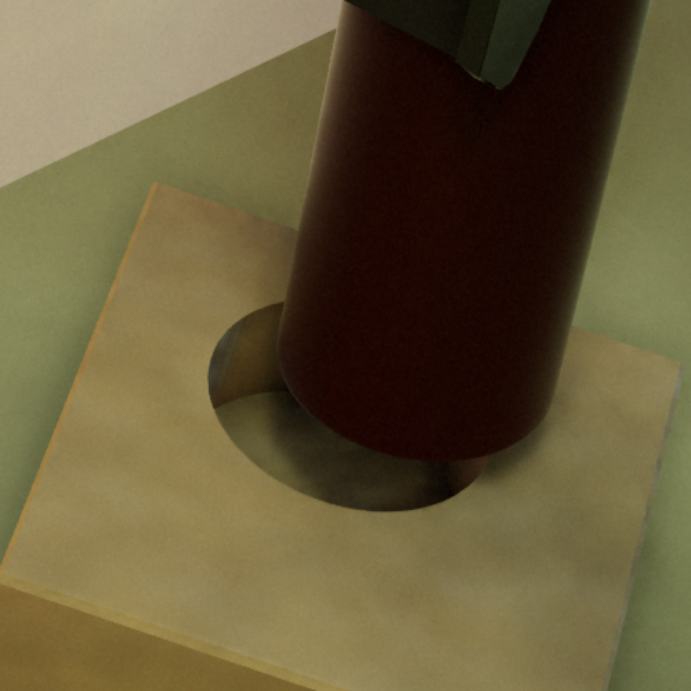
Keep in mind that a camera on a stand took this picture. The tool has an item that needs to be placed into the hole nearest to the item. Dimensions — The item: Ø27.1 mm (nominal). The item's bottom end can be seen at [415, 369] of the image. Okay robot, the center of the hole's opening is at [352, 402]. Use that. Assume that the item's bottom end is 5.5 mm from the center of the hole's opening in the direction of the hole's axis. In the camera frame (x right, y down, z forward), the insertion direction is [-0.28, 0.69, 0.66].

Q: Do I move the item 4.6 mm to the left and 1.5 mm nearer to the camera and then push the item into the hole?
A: Not yet. Tilt the item's back end 6° to the right, pivoting on its lower end. Then make that move, and slide it straight in.
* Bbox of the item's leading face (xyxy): [275, 278, 554, 465]
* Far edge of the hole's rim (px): [386, 311]
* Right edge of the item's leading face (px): [551, 407]
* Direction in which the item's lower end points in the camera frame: [-0.18, 0.75, 0.64]
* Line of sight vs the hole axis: 47°
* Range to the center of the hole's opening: 43.6 cm
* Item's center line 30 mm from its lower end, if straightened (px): [500, 141]
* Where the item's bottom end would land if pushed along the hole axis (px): [400, 409]
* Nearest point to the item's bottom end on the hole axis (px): [366, 363]
